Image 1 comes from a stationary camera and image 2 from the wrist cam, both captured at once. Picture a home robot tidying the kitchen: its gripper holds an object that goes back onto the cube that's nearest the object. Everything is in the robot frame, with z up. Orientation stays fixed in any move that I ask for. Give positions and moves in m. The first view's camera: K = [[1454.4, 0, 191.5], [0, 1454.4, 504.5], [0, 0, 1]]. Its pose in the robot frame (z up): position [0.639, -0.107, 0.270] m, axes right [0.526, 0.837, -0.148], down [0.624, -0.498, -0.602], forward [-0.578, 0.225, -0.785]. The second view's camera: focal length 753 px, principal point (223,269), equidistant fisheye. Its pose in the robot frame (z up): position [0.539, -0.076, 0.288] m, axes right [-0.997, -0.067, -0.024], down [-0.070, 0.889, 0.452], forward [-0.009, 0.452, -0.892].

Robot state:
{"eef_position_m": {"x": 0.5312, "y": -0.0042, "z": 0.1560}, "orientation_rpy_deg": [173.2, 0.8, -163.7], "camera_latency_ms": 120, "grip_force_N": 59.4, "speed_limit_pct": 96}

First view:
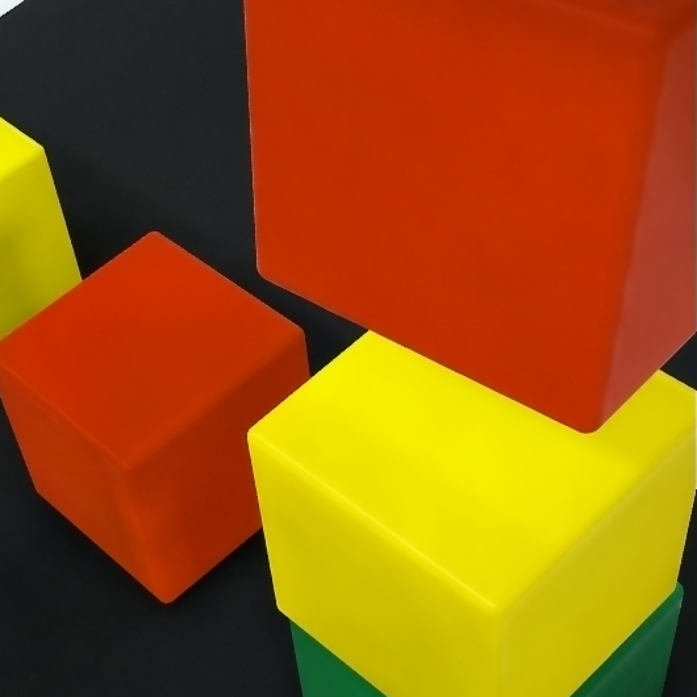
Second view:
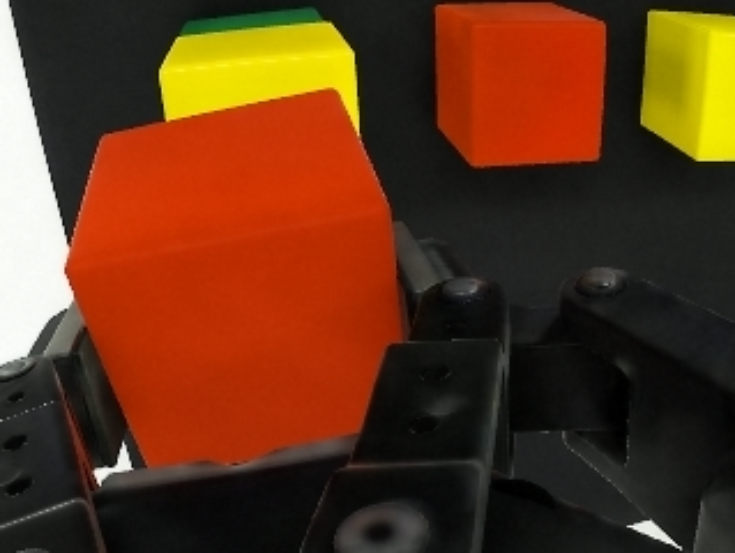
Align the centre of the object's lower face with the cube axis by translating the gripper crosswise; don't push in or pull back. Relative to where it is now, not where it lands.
{"x": -0.0060, "y": -0.0030, "z": 0.0000}

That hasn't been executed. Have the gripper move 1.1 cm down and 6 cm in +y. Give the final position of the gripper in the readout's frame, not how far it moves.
{"x": 0.5312, "y": 0.0558, "z": 0.1450}
